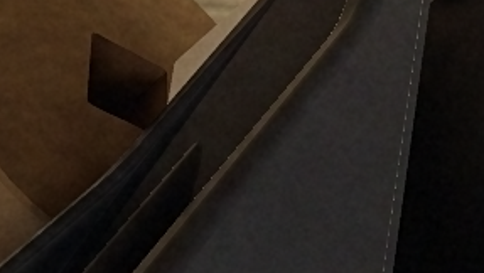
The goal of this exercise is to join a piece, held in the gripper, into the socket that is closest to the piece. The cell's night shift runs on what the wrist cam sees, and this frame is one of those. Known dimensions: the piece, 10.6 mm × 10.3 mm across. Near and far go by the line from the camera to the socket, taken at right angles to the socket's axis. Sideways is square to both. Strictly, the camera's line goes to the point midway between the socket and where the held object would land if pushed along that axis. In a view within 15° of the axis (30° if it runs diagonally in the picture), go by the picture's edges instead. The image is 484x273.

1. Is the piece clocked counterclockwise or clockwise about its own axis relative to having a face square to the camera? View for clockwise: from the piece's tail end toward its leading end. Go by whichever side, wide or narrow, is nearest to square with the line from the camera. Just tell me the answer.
Counterclockwise
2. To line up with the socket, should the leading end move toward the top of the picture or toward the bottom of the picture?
Up
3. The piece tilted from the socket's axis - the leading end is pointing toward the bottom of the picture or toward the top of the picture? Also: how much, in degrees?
Up, 1 degree
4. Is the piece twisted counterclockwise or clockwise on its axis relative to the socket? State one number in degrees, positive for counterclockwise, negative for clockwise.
-8
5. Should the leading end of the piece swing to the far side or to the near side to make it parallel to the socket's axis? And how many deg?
Far side, 1 degree
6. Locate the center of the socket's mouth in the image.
(129, 85)
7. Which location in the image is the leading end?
(202, 112)
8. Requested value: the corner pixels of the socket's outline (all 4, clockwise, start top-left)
(92, 30), (167, 70), (167, 141), (86, 102)
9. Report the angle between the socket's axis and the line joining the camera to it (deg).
54 degrees
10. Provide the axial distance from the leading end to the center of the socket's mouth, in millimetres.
5.5 mm
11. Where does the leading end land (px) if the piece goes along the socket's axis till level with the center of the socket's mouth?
(173, 136)
